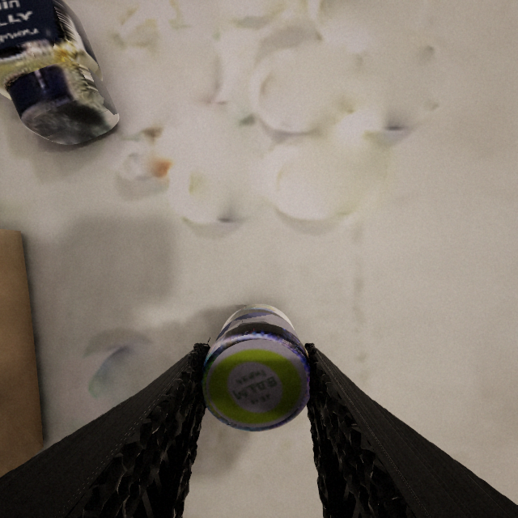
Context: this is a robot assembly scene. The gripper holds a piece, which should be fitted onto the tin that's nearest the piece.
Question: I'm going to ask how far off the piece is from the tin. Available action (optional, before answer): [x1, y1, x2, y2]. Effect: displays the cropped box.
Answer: [180, 300, 360, 480]
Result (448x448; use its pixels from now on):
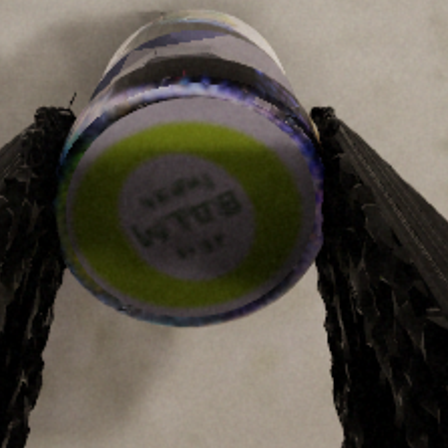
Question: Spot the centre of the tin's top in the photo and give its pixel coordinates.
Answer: (190, 159)
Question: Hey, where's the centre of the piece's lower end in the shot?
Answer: (190, 180)
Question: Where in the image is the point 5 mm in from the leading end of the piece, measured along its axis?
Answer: (189, 204)
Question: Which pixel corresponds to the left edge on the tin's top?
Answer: (81, 156)
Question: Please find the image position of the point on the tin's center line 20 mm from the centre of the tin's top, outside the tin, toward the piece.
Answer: (188, 234)
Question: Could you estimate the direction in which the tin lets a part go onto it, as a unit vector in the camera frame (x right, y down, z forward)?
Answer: [0.00, -0.02, 1.00]
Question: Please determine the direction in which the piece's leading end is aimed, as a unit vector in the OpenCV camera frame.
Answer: [0.02, -0.21, 0.98]
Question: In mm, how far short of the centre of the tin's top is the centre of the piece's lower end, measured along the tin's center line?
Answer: 6 mm
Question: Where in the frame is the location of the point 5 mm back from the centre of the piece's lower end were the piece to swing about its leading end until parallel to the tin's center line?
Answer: (190, 198)
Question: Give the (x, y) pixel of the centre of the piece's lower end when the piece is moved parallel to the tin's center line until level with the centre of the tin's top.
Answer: (191, 161)
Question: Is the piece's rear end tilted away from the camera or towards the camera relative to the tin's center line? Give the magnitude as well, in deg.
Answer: Away, 11°
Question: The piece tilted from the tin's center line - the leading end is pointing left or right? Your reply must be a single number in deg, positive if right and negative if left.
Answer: 1
